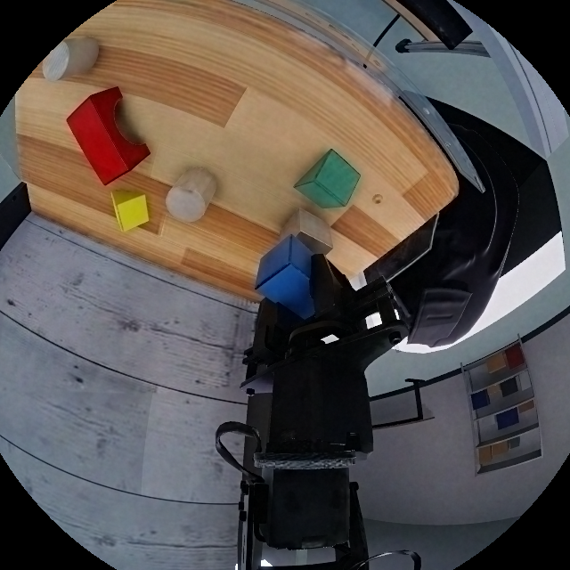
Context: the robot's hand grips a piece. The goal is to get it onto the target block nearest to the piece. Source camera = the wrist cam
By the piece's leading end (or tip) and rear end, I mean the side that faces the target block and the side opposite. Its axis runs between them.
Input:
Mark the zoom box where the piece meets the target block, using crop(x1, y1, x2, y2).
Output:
crop(240, 210, 370, 340)
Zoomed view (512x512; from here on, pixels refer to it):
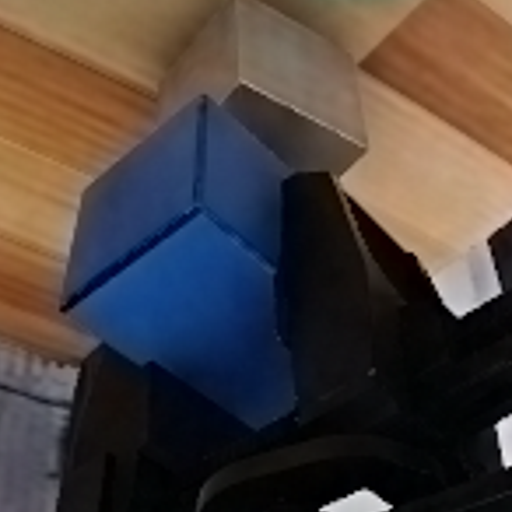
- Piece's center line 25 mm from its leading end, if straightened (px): (269, 367)
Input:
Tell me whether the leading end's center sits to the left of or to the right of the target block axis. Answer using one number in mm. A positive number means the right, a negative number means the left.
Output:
0
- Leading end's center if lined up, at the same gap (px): (263, 239)
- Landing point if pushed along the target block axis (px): (261, 171)
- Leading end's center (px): (264, 245)
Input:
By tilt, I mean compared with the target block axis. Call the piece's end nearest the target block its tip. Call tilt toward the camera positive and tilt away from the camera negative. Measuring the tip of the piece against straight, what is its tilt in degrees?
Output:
-8°
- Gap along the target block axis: 18 mm
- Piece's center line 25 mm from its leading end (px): (268, 353)
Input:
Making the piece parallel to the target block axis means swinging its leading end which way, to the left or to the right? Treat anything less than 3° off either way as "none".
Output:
none
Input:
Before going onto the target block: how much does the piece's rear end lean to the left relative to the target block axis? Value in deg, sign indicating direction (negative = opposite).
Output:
0
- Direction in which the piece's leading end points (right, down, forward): [0.04, -0.70, 0.71]
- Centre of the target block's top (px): (260, 165)
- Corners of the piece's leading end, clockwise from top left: (79, 189), (203, 87), (428, 296), (309, 366)
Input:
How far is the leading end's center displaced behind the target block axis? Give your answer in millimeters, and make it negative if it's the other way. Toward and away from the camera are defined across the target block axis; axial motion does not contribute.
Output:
2
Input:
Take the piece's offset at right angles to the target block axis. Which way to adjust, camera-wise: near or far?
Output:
Near.
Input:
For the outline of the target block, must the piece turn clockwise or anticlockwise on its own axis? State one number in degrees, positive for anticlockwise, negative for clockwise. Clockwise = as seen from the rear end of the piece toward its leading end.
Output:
13
